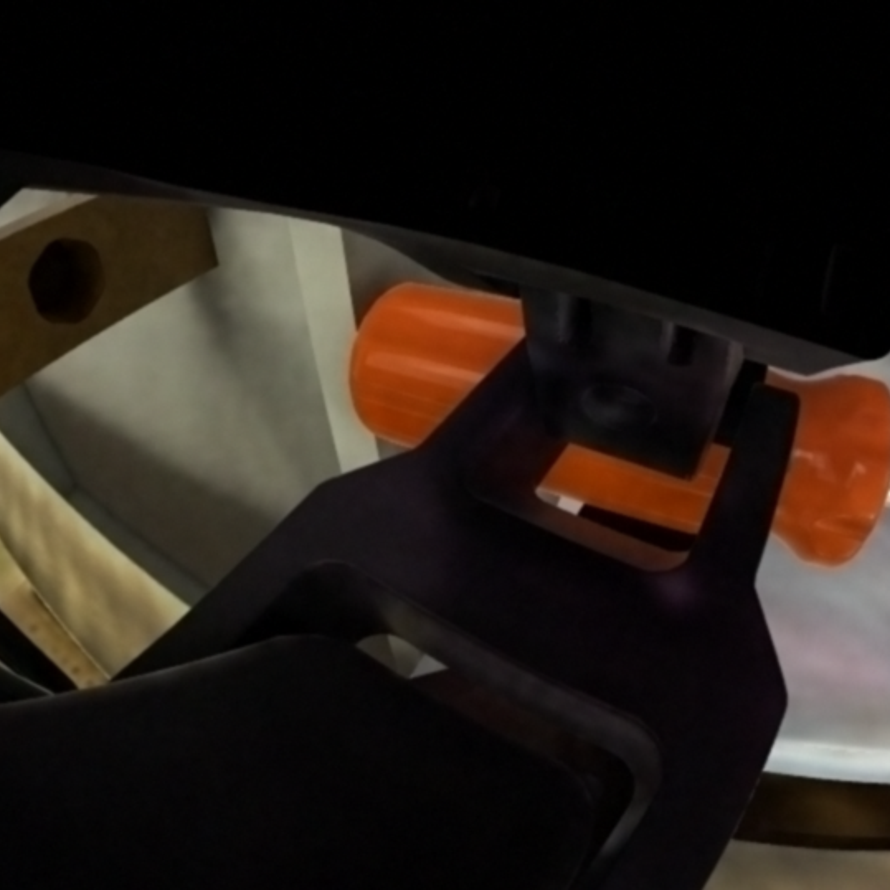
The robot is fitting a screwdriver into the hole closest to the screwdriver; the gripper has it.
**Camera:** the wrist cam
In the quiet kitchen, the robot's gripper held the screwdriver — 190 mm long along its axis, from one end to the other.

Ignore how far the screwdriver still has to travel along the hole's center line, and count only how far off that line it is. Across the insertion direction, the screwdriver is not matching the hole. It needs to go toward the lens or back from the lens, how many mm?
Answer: Toward the lens, 1.6 mm.
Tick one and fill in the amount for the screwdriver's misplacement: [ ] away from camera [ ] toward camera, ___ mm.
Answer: Away from camera, 1.6 mm
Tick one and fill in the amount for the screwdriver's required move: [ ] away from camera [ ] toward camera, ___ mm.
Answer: Toward camera, 1.6 mm
